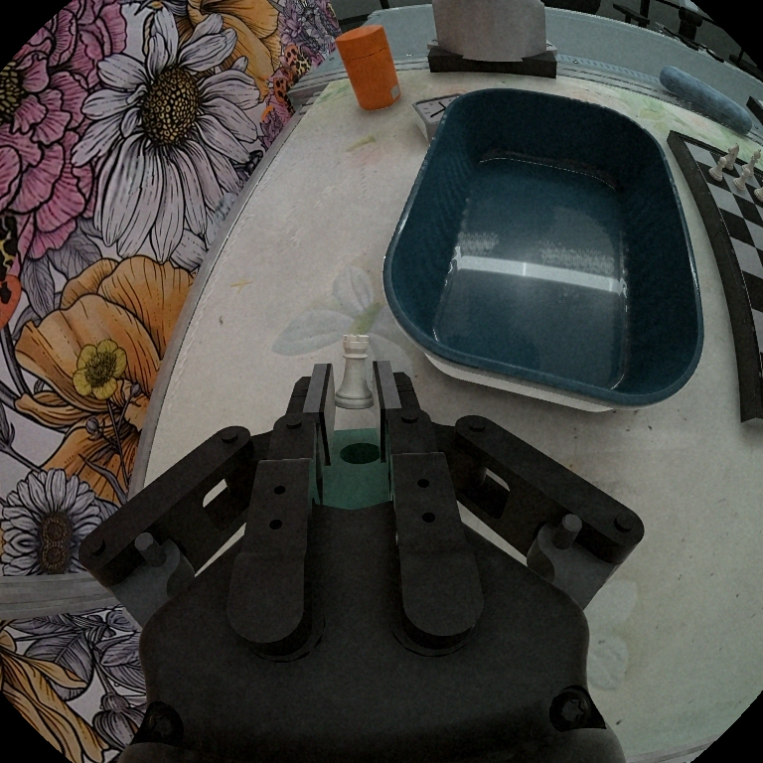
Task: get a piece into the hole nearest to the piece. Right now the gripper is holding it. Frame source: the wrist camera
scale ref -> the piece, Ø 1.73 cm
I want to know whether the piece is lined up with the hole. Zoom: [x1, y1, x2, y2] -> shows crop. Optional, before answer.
[230, 280, 430, 480]
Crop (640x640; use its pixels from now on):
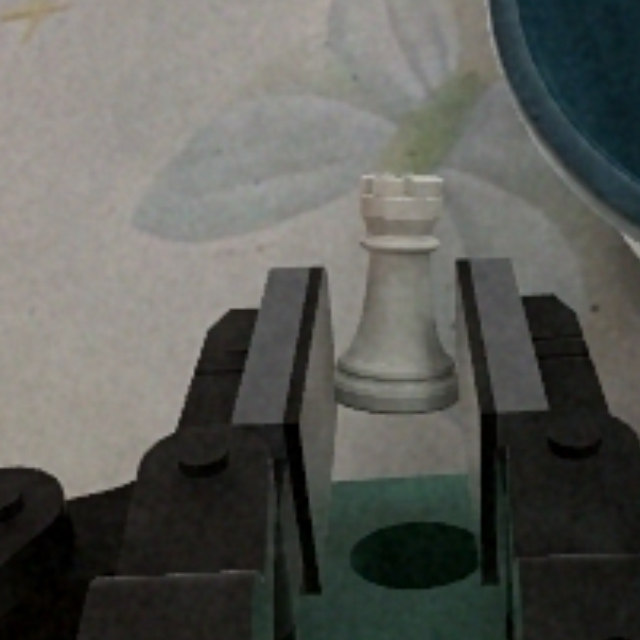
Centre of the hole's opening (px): (417, 553)
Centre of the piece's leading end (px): (395, 398)
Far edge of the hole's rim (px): (415, 521)
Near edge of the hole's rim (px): (420, 589)
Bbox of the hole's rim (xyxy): [349, 521, 485, 589]
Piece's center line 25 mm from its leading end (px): (401, 207)
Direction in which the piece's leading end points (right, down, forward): [-0.05, 0.98, 0.21]
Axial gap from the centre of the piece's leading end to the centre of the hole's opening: 22.2 mm
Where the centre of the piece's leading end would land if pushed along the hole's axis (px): (404, 545)
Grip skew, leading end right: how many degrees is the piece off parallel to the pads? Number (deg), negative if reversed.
-4
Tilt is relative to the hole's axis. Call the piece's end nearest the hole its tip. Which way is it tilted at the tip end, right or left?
left
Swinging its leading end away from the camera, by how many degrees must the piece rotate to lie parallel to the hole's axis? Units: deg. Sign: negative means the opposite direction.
6
